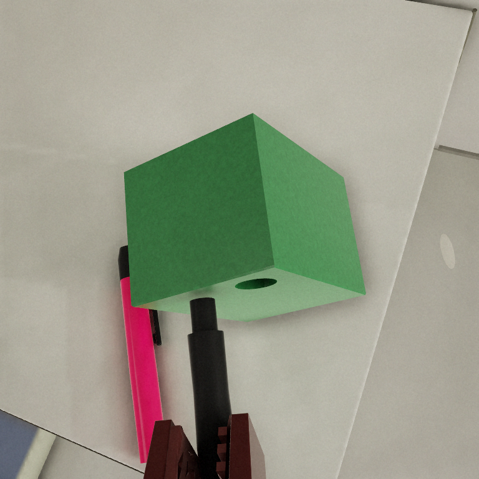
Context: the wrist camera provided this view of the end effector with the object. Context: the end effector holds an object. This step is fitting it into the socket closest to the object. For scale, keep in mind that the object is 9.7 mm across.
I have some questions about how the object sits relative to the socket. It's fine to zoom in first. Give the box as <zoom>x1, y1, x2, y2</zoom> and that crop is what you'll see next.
<zoom>70, 210, 320, 460</zoom>
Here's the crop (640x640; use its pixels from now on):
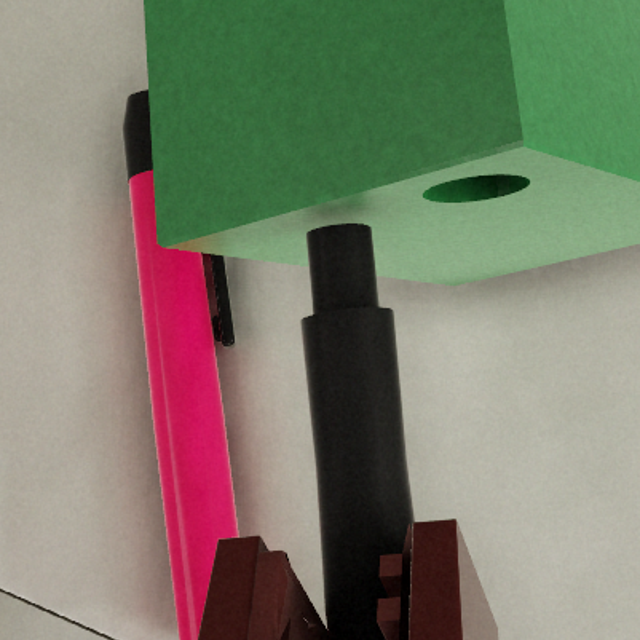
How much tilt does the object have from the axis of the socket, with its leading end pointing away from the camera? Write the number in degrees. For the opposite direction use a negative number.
1
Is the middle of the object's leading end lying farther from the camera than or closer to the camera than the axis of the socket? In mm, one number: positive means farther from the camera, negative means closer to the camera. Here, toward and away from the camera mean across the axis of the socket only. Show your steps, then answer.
Leading end at [338, 231], socket at [476, 189]
Gap along the axis ≈ 2.1 mm
Pushed straight in, it lands at [336, 212]
Its miss has a component of 7.2 px farther from the camera
Scale that way ≈ 2.14 px/mm
Offset = 7.2 / 2.14 = 3.4 mm
Answer: 3.4
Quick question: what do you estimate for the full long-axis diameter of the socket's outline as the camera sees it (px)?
109 px
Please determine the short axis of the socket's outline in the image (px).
25 px
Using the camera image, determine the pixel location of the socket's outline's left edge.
[422, 195]
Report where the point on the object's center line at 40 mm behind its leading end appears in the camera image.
[378, 636]
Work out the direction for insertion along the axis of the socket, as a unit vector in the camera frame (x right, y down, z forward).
[-0.12, -0.94, 0.31]
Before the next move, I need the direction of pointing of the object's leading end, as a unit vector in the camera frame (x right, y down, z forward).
[-0.12, -0.94, 0.32]
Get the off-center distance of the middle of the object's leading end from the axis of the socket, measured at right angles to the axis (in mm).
15.2 mm
